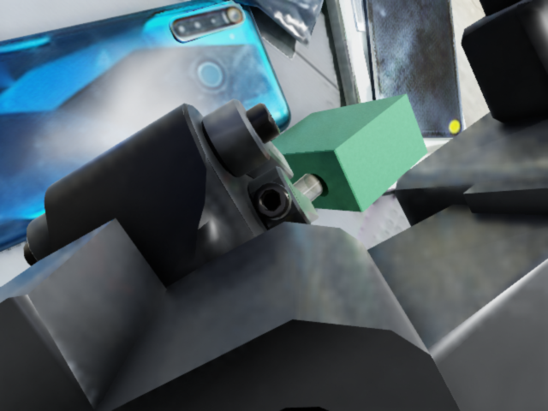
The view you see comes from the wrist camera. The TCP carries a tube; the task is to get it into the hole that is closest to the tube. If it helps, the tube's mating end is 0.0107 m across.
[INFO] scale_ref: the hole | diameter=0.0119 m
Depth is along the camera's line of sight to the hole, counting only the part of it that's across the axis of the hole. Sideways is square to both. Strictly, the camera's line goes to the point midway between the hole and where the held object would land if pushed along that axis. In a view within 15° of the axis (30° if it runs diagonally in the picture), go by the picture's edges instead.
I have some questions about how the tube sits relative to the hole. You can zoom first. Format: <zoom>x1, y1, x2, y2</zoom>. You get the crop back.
<zoom>270, 150, 370, 250</zoom>
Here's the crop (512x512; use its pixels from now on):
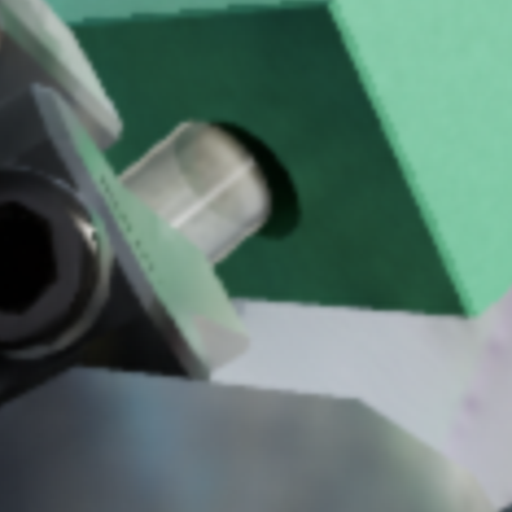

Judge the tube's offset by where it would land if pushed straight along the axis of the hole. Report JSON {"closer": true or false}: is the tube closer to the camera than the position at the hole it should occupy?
{"closer": true}

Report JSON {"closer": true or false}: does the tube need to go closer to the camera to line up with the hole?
{"closer": false}

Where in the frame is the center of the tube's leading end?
(221, 174)

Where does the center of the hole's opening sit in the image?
(246, 180)

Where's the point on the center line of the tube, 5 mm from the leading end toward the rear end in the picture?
(182, 207)

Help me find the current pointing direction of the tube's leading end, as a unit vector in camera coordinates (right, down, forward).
[0.69, -0.57, 0.45]

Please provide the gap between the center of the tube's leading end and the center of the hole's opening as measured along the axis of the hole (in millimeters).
2.9

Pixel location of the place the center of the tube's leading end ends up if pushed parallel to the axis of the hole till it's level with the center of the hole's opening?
(243, 156)
